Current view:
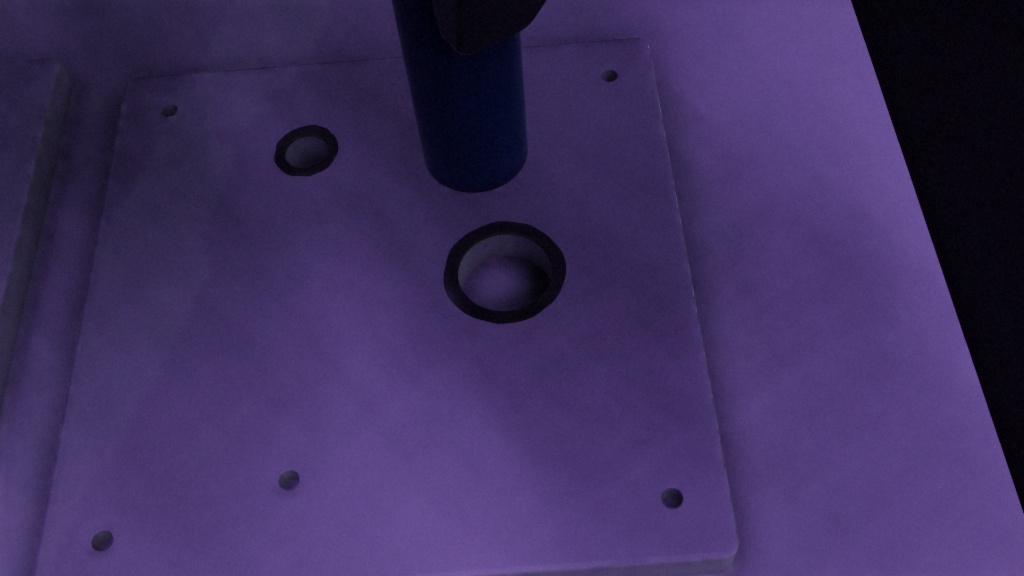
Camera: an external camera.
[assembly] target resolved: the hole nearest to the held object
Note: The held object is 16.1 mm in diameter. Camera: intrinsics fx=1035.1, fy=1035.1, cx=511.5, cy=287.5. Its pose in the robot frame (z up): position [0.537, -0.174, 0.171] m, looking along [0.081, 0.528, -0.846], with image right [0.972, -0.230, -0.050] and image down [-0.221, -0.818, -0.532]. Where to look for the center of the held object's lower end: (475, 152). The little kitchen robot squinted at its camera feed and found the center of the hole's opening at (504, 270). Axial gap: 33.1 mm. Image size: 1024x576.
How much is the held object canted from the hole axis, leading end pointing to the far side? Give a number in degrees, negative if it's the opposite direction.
1
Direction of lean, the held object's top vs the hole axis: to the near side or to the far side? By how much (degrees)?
1° to the near side
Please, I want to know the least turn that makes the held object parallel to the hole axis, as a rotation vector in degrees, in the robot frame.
[-1, 1, 0]
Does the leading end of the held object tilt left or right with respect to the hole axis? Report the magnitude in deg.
0°
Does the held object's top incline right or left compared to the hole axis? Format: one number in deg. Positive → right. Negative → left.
0
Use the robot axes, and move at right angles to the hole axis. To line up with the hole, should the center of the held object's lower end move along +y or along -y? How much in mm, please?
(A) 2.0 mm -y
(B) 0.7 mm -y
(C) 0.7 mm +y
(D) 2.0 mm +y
B
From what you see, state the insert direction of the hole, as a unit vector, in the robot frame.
[0.00, 0.00, -1.00]
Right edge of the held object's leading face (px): (527, 146)
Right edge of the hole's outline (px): (552, 265)
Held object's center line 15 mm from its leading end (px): (466, 85)
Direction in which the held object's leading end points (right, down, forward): [0.06, 0.52, 0.85]
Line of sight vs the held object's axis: 39°
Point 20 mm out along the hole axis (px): (498, 203)
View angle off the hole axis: 33°
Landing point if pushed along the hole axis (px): (490, 270)
